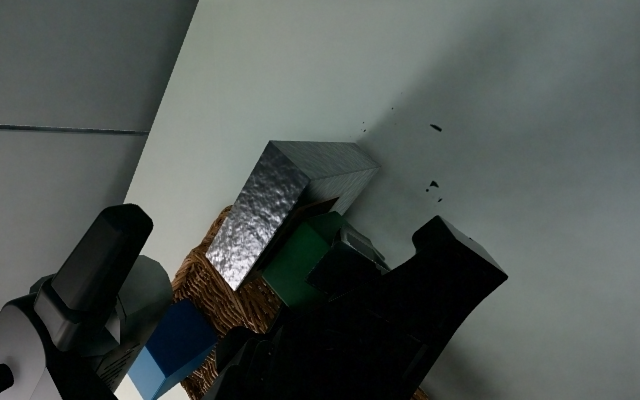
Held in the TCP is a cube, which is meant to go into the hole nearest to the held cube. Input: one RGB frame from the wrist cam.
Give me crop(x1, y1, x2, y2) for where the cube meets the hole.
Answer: crop(170, 120, 350, 300)
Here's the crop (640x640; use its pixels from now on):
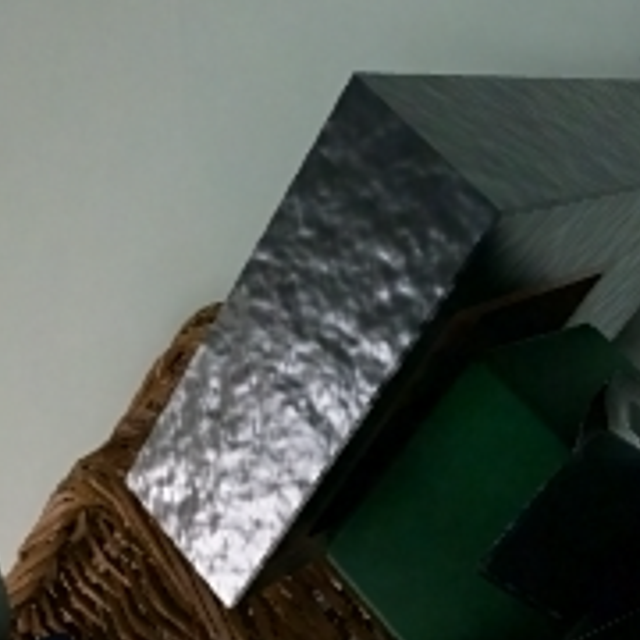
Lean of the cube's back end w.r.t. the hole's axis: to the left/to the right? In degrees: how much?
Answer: 0°
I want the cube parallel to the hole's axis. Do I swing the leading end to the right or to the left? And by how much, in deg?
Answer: 0°
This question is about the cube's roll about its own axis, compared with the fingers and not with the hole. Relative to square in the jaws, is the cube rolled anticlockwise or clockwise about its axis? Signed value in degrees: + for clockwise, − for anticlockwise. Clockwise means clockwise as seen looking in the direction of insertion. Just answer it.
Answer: 1
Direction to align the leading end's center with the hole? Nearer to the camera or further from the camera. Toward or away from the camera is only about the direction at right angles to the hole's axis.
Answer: Nearer
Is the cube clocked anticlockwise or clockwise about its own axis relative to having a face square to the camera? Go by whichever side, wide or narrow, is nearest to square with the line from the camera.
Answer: Anticlockwise
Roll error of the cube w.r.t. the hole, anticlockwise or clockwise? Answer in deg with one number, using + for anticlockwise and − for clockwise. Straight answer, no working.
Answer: -7
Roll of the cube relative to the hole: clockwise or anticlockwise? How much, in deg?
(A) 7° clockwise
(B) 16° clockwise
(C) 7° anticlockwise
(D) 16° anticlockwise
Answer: A
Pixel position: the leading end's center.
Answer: x=462, y=426
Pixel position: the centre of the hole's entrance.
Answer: x=463, y=397
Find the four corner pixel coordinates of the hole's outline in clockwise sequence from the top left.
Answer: x=456, y=322, x=606, y=270, x=469, y=449, x=303, y=541
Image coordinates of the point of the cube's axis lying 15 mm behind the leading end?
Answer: x=517, y=483
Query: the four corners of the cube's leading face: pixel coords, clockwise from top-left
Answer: x=476, y=348, x=589, y=318, x=452, y=482, x=315, y=551
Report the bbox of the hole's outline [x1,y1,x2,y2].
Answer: [303, 270, 606, 541]
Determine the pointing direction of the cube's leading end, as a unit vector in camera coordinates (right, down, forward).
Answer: [-0.69, -0.67, 0.26]
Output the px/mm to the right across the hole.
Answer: 5.6
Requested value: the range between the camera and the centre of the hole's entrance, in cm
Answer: 19.0 cm
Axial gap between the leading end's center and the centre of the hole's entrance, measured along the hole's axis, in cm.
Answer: 0.12 cm
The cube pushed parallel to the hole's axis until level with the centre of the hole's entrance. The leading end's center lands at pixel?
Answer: x=458, y=421
